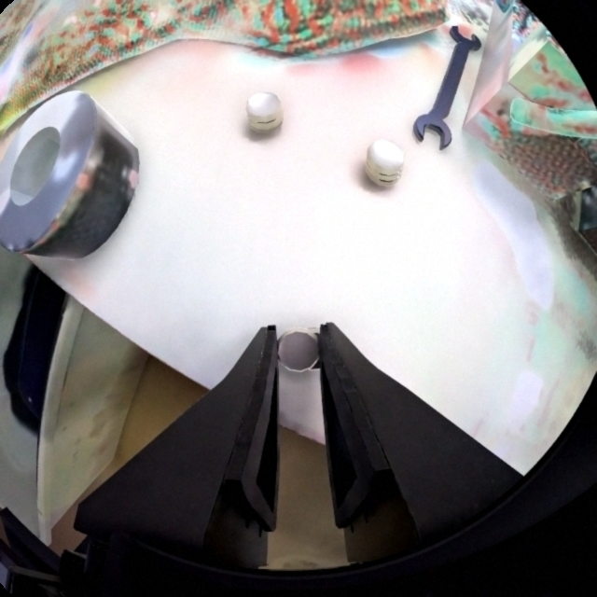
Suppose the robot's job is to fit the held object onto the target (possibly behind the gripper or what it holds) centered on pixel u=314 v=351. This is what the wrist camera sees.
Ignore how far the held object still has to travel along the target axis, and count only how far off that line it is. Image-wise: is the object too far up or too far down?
Too far up
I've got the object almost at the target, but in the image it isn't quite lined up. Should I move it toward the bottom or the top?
bottom
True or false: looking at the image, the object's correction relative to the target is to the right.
True
